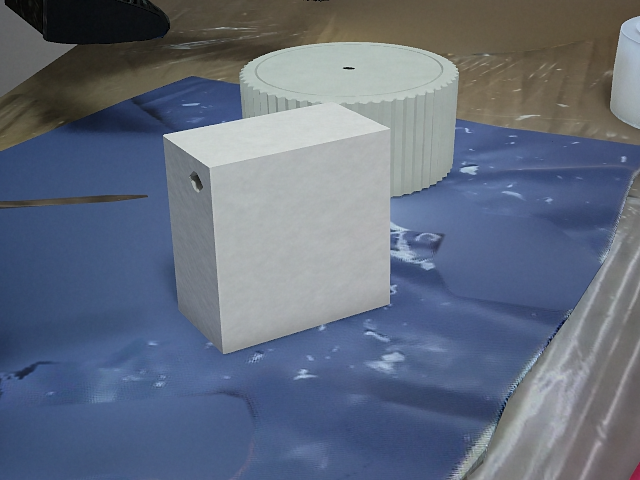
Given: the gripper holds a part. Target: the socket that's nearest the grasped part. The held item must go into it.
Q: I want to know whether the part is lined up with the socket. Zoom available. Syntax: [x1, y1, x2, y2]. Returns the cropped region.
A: [60, 70, 320, 330]
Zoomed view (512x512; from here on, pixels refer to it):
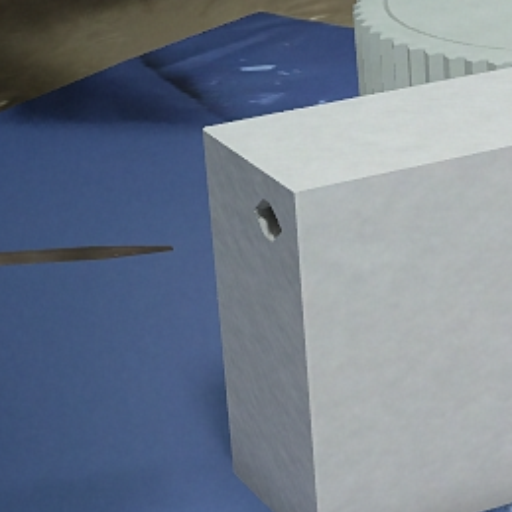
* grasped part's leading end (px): (172, 248)
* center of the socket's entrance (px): (268, 220)
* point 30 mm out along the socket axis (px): (62, 265)
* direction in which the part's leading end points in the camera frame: [0.89, -0.08, 0.45]
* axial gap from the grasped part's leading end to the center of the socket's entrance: 17 mm
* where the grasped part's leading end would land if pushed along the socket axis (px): (288, 222)
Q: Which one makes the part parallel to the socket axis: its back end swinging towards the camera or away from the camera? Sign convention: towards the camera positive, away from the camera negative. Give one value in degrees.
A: 0
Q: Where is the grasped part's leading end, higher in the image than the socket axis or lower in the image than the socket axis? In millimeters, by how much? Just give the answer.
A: 1 mm lower
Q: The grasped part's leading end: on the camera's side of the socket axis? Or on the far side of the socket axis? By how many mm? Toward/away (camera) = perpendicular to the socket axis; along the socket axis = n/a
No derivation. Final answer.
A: 7 mm to the camera's side
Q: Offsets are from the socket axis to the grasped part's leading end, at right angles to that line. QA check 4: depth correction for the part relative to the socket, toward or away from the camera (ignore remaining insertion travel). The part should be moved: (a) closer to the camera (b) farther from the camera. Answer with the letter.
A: b
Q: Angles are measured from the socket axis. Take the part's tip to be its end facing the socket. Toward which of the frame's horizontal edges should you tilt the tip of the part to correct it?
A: Toward the top edge
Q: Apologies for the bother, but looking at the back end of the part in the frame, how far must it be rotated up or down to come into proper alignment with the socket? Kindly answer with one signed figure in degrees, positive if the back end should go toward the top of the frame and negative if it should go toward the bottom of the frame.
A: -9°
